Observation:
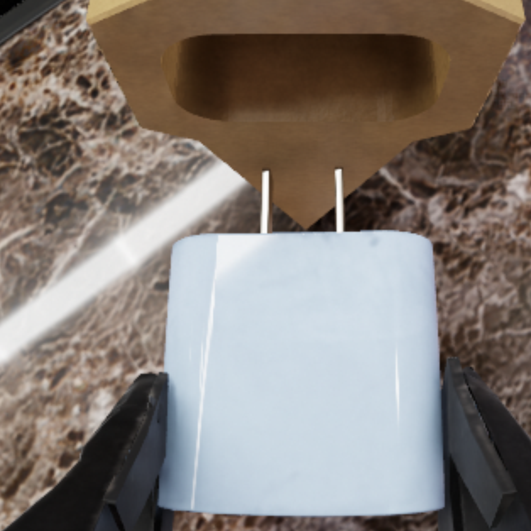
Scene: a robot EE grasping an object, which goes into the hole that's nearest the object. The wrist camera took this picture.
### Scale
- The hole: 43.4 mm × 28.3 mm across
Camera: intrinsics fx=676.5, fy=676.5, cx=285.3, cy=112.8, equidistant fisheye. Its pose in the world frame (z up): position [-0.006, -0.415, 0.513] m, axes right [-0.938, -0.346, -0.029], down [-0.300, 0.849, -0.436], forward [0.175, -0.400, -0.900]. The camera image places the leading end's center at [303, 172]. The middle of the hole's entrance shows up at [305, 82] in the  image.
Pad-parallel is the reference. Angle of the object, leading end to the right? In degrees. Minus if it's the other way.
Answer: 1

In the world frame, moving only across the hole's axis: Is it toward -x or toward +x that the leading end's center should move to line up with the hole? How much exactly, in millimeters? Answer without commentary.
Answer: 0 mm

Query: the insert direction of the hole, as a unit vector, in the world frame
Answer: [0.33, -0.94, 0.00]

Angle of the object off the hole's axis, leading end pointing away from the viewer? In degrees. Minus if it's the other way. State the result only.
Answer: 4

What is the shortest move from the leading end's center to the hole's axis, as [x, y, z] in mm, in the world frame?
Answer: [-0.5, -0.2, 20.6]

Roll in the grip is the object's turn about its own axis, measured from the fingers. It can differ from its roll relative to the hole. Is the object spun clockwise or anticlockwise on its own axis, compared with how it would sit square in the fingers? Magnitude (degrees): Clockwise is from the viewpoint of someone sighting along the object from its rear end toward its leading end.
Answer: 4° anticlockwise

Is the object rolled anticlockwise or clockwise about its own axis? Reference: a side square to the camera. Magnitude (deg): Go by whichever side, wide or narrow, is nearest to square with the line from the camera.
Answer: 3° anticlockwise

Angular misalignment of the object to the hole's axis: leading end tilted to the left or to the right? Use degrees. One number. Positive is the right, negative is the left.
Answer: 0

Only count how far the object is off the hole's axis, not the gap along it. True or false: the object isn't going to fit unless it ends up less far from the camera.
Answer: True

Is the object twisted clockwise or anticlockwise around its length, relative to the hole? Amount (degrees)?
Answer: 3° anticlockwise
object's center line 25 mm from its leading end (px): [302, 310]
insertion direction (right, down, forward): [0.01, -0.90, 0.44]
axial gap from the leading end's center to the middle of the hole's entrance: 7 mm
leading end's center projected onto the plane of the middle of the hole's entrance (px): [303, 136]
